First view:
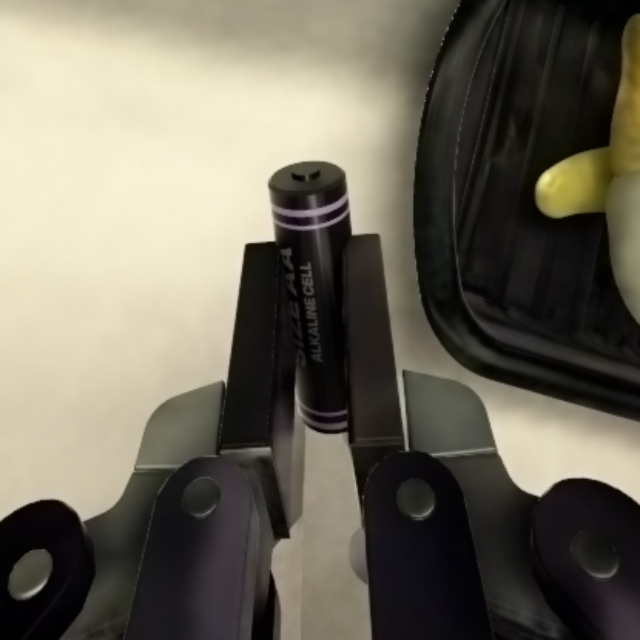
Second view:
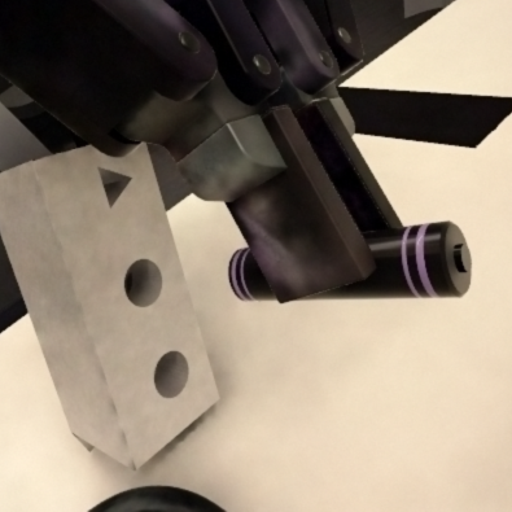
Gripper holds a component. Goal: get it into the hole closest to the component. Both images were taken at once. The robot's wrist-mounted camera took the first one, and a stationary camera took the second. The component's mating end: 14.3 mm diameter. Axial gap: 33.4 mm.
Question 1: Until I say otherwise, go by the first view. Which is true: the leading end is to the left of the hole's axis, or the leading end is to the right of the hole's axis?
Left

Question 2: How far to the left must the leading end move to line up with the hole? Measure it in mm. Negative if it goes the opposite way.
-8

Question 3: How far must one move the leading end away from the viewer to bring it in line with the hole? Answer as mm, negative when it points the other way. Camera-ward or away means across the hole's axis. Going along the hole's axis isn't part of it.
1

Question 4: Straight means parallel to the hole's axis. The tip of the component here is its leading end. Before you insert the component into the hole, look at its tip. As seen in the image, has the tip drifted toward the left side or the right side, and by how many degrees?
The right side, 2.8 degrees

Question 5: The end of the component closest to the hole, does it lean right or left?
It leans right.

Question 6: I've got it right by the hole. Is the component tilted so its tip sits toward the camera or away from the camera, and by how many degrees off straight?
Tip away from the camera, 4.6°
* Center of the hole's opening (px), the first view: (385, 552)
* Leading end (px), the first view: (334, 406)
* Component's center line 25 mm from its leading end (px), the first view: (320, 294)
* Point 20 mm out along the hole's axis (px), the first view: (380, 464)
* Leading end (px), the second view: (244, 274)
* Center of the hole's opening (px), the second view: (143, 282)
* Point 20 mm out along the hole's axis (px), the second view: (188, 286)
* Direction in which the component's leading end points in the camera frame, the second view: [-0.62, 0.13, 0.77]
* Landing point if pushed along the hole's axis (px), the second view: (162, 271)
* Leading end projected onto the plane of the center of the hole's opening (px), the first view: (343, 555)

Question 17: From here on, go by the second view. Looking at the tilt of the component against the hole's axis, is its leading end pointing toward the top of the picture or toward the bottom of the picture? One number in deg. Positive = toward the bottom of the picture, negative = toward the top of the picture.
5.3

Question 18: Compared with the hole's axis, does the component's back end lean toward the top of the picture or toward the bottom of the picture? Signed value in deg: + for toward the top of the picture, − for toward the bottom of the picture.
5.3
